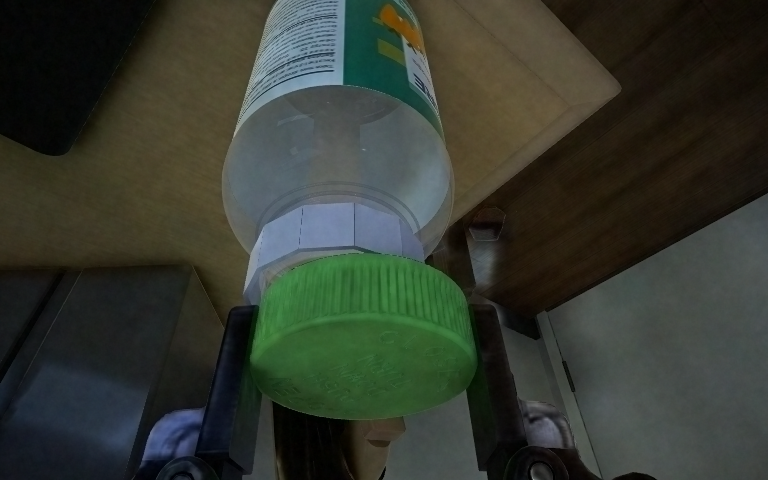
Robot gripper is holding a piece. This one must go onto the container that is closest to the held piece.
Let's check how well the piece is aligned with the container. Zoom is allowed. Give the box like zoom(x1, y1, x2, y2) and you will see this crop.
zoom(130, 10, 600, 480)
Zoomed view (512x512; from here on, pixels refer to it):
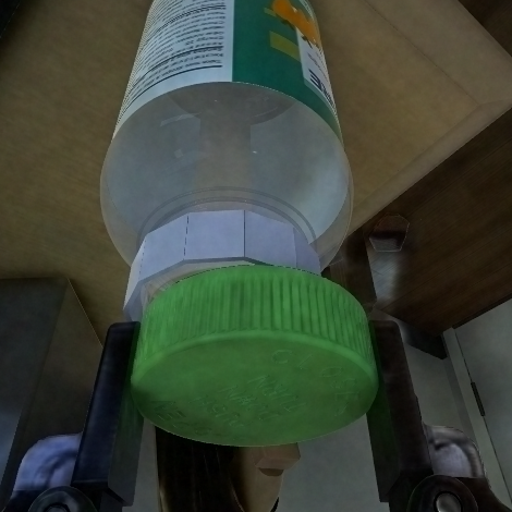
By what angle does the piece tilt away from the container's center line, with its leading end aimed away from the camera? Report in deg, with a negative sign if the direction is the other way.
+1
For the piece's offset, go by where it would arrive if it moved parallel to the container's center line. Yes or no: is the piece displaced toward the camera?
No
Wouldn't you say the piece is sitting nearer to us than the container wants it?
No
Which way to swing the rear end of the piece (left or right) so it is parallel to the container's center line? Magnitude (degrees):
Right, 1°
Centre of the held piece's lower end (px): [255, 335]
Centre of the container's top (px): [226, 320]
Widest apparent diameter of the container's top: 201 px
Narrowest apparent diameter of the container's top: 111 px
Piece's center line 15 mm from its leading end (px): [255, 388]
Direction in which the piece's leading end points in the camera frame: [-0.03, -0.74, 0.67]
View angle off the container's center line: 57°
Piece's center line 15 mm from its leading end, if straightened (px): [256, 388]
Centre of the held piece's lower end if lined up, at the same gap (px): [226, 331]
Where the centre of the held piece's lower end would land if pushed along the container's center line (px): [255, 325]
